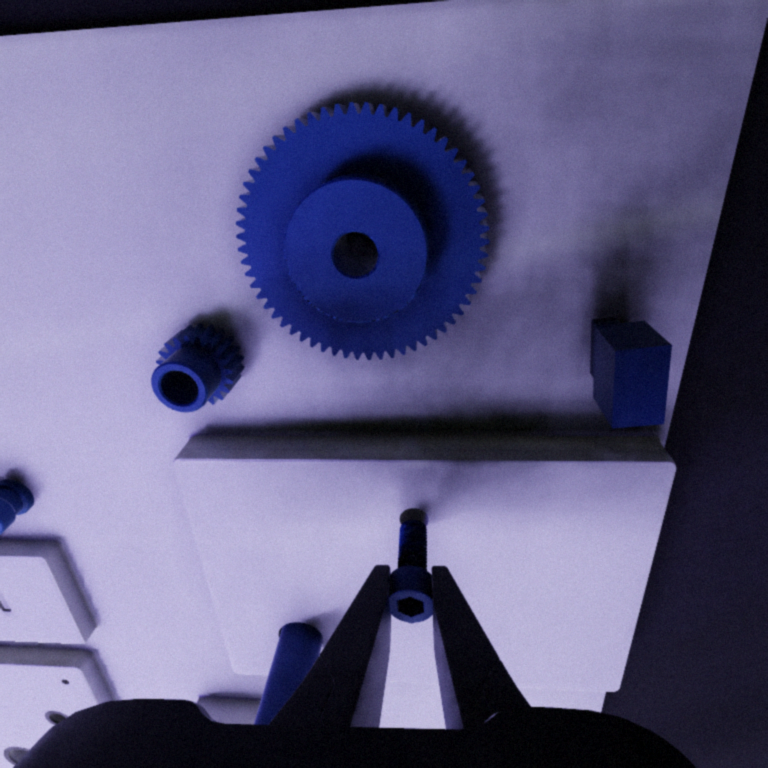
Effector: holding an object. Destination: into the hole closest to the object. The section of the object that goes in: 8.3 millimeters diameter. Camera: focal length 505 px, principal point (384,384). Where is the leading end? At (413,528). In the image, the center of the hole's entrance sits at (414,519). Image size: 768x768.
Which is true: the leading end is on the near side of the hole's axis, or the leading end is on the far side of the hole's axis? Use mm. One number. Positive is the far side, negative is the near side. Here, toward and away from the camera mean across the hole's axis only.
0.0
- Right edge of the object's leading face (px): (426,529)
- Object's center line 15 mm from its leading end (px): (411,566)
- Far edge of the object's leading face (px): (412,538)
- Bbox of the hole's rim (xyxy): [399, 508, 428, 530]
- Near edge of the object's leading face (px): (413,518)
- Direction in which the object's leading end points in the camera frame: [0.08, -0.46, 0.89]
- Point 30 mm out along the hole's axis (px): (410,598)
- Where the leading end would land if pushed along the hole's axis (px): (413,519)
